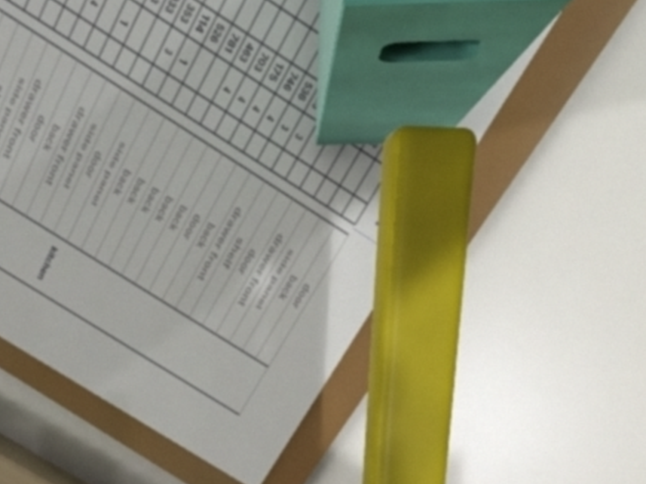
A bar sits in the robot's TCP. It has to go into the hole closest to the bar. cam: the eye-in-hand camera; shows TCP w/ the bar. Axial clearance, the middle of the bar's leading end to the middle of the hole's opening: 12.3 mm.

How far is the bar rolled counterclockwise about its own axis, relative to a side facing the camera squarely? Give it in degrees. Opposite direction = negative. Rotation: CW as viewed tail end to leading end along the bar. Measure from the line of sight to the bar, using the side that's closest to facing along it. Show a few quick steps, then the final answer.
Across its leading end, its midline runs from [389, 127] to [470, 131]
Square to the camera, that would run from [387, 131] to [474, 127]
So it's rolled about 22° clockwise
Answer: -22
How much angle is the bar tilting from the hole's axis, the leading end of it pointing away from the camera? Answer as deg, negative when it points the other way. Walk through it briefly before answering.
If it were straight, the bar would be seen about 79° from end-on
It's seen about 78° from end-on
Its tail end leans 79 - 78 = 1° toward the camera, so its leading end points away from the camera
Answer: 1
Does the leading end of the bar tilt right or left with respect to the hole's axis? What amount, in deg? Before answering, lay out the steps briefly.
Leading end at [430, 129]
50 mm back along its center line: [408, 422]
If it were straight, that would be at [410, 422]
The difference has a component of 2.2 px left
At about 5.38 px/mm, that's 2.2 / 5.38 = 0.4 mm
Its tail end leans asin(0.4 / 50) = 0° that way
Answer: 0°
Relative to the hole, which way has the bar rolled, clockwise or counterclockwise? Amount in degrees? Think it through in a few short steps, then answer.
Across its leading end, its midline runs from [389, 127] to [470, 131]
Matched to the hole, that would run from [387, 130] to [473, 129]
So it's rolled about 13° clockwise
Answer: Clockwise, 13°
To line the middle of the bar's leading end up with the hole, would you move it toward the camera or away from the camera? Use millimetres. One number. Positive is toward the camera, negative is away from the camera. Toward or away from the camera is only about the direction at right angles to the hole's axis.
-2.0
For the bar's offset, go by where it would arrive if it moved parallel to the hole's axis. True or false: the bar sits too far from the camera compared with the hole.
False
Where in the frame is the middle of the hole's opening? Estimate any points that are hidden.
[430, 51]
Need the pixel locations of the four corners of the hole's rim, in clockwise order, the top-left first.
[384, 42], [488, 39], [473, 59], [376, 62]
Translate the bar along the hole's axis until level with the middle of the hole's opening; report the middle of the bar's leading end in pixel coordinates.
[435, 47]
